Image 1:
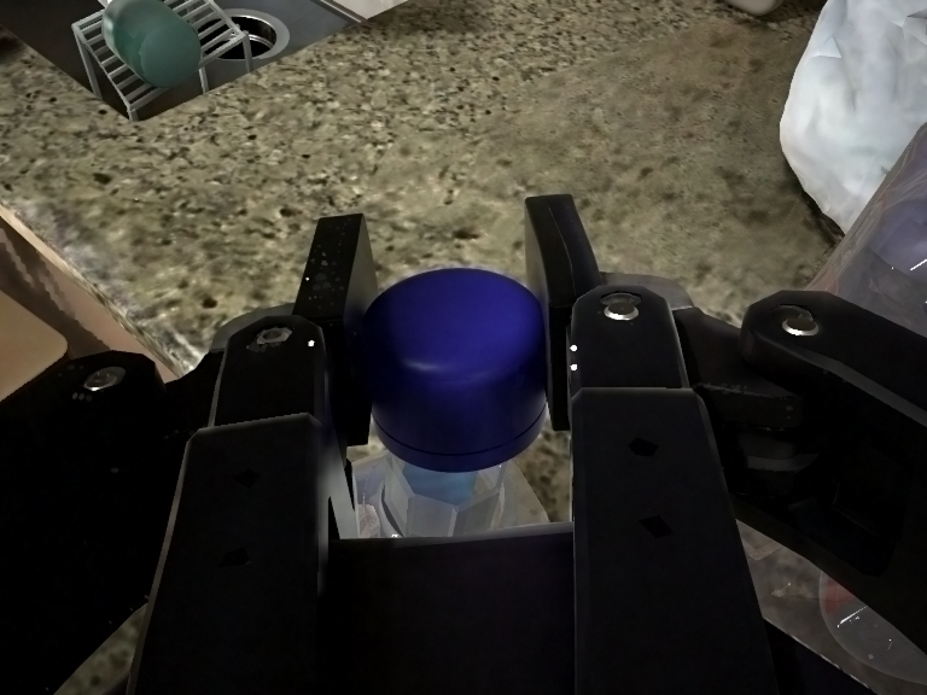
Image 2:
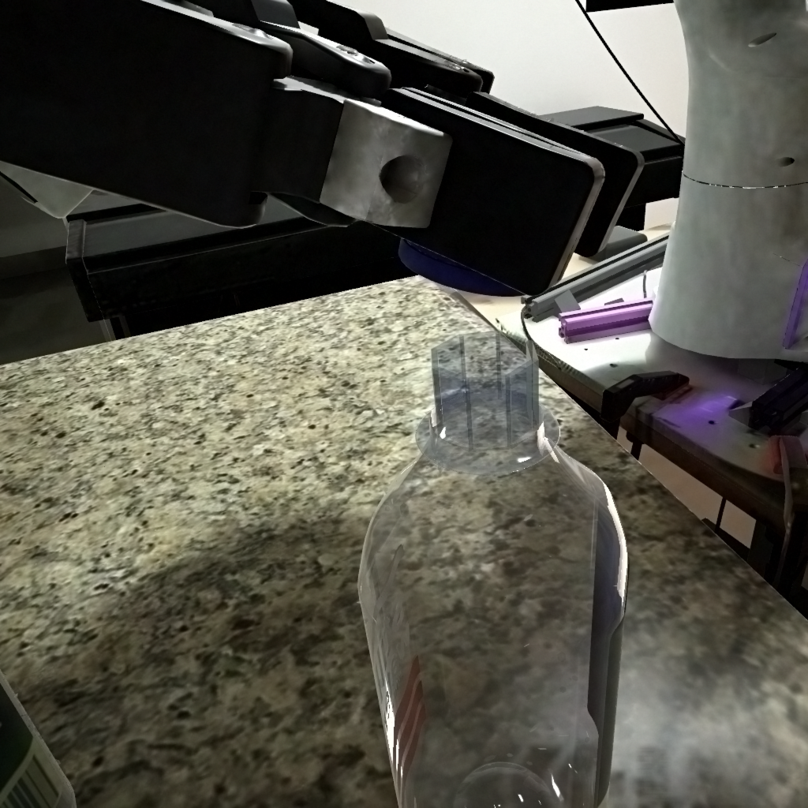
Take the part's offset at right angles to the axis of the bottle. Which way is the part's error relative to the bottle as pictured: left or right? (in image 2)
Left
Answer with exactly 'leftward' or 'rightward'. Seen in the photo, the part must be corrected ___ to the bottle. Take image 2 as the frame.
rightward
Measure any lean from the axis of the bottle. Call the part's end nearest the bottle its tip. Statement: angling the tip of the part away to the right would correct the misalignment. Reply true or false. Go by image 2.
true
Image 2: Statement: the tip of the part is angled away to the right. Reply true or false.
false
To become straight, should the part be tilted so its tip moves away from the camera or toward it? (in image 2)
It should be tilted so its tip moves away from the camera.
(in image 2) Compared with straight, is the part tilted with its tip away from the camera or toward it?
It's tilted with its tip toward the camera.
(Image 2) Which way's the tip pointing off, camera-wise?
Toward the camera.
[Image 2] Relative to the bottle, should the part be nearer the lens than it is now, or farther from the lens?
Nearer
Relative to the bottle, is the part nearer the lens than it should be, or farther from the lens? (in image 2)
Farther
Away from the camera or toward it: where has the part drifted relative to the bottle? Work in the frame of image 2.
Away from it
